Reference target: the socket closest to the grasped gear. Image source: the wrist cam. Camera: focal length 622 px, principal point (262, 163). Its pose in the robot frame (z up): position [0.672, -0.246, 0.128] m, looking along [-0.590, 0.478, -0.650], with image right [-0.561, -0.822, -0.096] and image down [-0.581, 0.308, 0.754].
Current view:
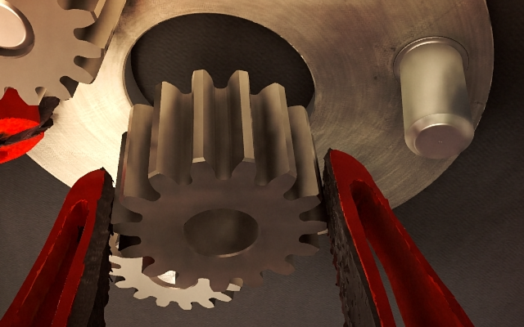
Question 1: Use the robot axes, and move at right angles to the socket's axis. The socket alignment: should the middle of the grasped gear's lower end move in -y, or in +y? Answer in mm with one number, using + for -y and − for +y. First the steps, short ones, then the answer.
Move right ≈ -2.2 mm, along [-0.71, -0.70, 0.00]
Move away from the camera ≈ 10.2 mm, along [-0.70, 0.71, 0.00]
y: -2.2 × -0.7 + 10.2 × 0.71 = 8.8 mm
=> -8.8
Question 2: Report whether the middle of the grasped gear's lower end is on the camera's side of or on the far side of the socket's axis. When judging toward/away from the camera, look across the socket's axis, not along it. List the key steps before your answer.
Leading end at (218, 143), socket at (219, 94)
Gap along the axis ≈ 26.2 mm
Pushed straight in, it lands at (233, 67)
Its miss has a component of 29.3 px towards the camera
Scale that way ≈ 2.87 px/mm
Offset = 29.3 / 2.87 = 10.2 mm
=> camera's side
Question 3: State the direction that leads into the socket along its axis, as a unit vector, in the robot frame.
[0.00, 0.00, -1.00]
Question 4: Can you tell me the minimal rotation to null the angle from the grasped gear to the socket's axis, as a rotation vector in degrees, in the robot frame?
[-9, 3, 0]
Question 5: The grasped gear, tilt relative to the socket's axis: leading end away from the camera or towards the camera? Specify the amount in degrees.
5° away
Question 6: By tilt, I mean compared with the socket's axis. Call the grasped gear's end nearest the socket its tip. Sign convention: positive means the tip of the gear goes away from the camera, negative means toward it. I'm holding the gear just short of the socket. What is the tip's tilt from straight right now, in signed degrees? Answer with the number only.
5
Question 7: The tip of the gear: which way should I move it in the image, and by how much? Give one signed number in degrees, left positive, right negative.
-9°
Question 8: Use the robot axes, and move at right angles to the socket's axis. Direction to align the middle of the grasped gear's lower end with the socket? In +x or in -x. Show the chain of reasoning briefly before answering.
Move right ≈ -2.2 mm, along [-0.71, -0.70, 0.00]
Move away from the camera ≈ 10.2 mm, along [-0.70, 0.71, 0.00]
x: -2.2 × -0.71 + 10.2 × -0.7 = -5.6 mm
=> -x
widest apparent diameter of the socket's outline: 194 px
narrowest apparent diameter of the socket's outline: 140 px
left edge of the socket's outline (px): (123, 74)
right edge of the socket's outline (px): (312, 113)
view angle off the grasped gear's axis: 44°
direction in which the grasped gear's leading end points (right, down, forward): [-0.07, -0.72, 0.69]
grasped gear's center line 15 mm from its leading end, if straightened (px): (208, 195)
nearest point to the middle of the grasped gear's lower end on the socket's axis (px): (203, 169)
